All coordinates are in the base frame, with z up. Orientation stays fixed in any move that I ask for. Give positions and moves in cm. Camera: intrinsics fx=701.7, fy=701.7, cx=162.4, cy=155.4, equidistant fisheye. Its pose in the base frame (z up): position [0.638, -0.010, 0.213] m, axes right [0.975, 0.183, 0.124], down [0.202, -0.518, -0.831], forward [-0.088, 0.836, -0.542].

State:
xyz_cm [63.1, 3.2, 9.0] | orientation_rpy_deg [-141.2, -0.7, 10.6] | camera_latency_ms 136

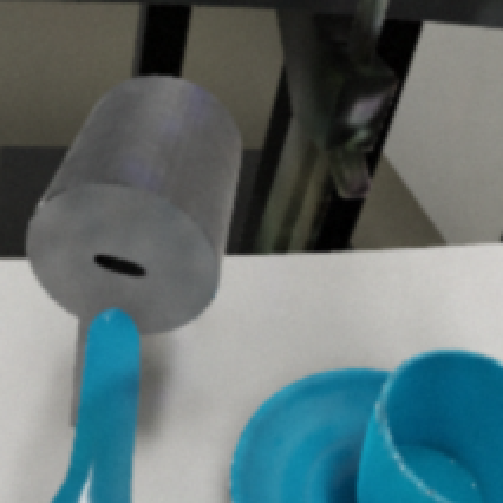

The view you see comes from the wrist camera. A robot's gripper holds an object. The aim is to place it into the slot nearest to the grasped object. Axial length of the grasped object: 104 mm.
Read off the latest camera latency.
136 ms
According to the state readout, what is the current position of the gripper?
[63.1, 3.2, 9.0]
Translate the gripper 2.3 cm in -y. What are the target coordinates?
[63.1, 0.9, 9.0]
